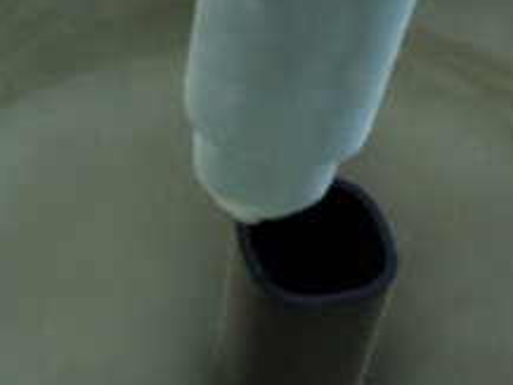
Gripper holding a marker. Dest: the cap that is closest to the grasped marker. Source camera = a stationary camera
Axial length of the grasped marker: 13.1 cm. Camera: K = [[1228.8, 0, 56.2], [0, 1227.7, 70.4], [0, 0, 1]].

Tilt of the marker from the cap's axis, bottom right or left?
Left
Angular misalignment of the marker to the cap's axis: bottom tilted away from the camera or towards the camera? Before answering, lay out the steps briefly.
Bottom at [247, 214]
30 mm back along its center line: [286, 55]
If it were straight, that would be at [274, 34]
The difference has a component of 17.8 px towards the camera
At about 7.7 px/mm, that's 17.8 / 7.7 = 2.3 mm
Its upper end leans asin(2.3 / 30) = 4° that way, so its bottom points away from the camera
Answer: Away
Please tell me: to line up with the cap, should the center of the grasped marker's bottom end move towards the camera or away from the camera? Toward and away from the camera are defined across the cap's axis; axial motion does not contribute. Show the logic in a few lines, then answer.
Bottom at [247, 214], cap at [315, 238]
Gap along the axis ≈ 5.3 mm
Pushed straight in, it lands at [244, 240]
Its miss has a component of 16.1 px towards the camera
Scale that way ≈ 7.08 px/mm
Offset = 16.1 / 7.08 = 2.3 mm
Answer: Away
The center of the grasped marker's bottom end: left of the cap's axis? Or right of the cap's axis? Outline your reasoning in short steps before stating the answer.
Bottom at [247, 214], cap at [315, 238]
Gap along the axis ≈ 5.3 mm
Pushed straight in, it lands at [244, 240]
Its miss has a component of 70.0 px left
Scale that way ≈ 8.73 px/mm
Offset = 70.0 / 8.73 = 8.0 mm
Answer: Left
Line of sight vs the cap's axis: 35°
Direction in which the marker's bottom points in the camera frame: [0.00, 0.59, 0.80]
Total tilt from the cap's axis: 5°
